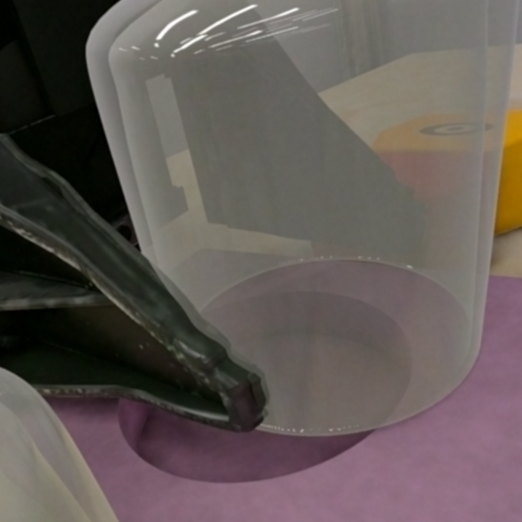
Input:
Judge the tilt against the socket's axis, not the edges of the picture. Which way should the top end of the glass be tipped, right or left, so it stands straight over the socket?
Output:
It should be tipped left.
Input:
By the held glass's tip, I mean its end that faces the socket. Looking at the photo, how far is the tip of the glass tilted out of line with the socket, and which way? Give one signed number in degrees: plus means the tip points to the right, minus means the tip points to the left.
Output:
-5°
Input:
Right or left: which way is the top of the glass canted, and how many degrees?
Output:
Right, 5 degrees
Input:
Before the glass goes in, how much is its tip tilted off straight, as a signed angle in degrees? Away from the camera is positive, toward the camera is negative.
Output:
+3°
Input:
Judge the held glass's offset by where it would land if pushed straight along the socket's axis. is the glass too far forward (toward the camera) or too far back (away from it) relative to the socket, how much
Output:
too far back, 3.9 mm
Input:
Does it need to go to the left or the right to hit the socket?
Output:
left
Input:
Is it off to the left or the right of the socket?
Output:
right
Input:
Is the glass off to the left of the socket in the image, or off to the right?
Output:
It's off to the right.
